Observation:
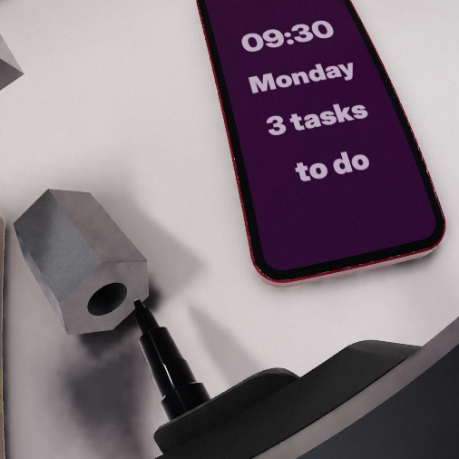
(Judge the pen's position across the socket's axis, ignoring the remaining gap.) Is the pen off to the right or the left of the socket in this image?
The right
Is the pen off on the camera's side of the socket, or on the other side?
the other side
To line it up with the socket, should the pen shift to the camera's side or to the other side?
the camera's side
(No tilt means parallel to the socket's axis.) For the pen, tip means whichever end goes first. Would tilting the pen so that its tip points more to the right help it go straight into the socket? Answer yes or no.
no
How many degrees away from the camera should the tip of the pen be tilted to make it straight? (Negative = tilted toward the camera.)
2.2°
